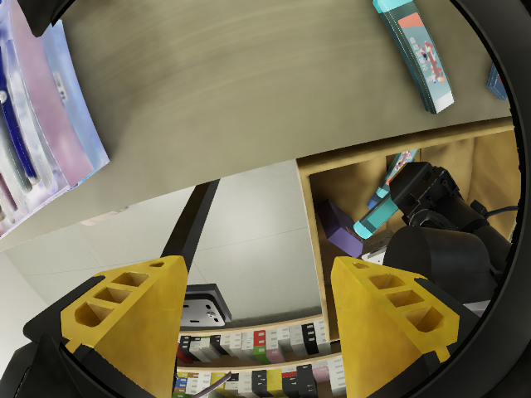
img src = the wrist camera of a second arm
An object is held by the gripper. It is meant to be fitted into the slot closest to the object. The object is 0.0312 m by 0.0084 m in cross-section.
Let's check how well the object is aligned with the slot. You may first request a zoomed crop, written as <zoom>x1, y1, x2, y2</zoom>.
<zoom>330, 170, 430, 270</zoom>
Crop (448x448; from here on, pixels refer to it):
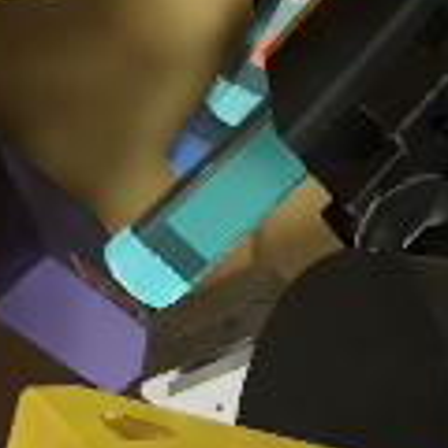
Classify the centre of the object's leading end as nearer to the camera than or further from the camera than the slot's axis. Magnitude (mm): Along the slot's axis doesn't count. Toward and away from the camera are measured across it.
Hard to tell from this view: somewhere between 15.0 mm nearer and 8.0 mm further. I'd look again from closer, or from another side.
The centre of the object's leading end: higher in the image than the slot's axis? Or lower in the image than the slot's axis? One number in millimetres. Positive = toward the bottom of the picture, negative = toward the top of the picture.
3.1
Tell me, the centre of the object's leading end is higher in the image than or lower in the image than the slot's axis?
lower
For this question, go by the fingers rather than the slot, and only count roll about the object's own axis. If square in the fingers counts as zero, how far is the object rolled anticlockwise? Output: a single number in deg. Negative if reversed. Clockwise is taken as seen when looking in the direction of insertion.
0
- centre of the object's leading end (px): [126, 287]
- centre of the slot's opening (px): [109, 289]
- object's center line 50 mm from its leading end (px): [241, 181]
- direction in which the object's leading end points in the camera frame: [-0.62, 0.69, 0.37]
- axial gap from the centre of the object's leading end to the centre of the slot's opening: 5.2 mm
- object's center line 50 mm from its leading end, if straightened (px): [241, 181]
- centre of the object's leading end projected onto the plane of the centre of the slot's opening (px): [114, 297]
